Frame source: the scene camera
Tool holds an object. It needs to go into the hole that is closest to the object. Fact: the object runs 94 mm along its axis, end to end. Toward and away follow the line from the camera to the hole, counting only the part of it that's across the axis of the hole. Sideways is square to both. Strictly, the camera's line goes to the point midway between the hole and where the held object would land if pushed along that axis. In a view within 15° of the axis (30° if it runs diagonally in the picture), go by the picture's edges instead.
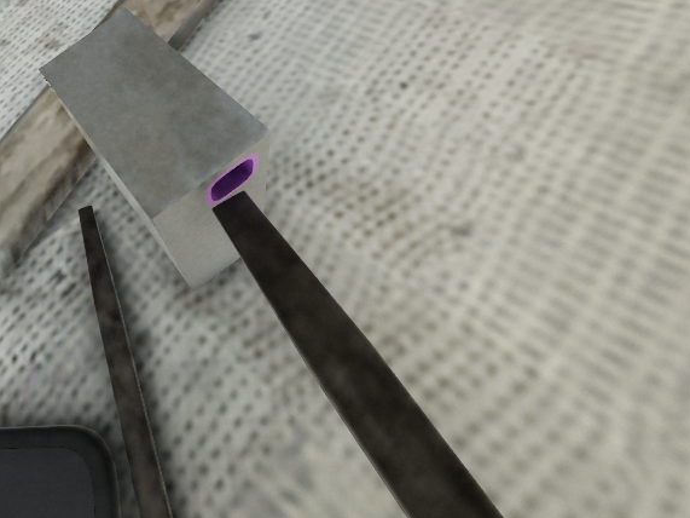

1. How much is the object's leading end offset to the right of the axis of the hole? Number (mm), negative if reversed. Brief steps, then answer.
Leading end at (228, 200), hole at (232, 180)
Gap along the axis ≈ 2.7 mm
Pushed straight in, it lands at (217, 189)
Its miss has a component of 16.4 px to the left
Scale that way ≈ 5.47 px/mm
Offset = 16.4 / 5.47 = 3.0 mm
Answer: -3.0
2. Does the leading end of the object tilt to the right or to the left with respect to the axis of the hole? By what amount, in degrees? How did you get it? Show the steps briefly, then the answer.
Leading end at (228, 200)
30 mm back along its center line: (357, 382)
If it were straight, that would be at (386, 370)
The difference has a component of 30.8 px to the left
At about 7.36 px/mm, that's 30.8 / 7.36 = 4.2 mm
Its tail end leans asin(4.2 / 30) = 8° that way, so its leading end points to the right
Answer: right, 8 deg
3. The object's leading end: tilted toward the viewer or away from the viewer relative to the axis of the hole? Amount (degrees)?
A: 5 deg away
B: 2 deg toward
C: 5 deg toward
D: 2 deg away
C
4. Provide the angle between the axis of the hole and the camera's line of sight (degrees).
72 deg
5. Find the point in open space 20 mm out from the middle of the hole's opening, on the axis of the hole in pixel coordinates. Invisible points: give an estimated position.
(324, 274)
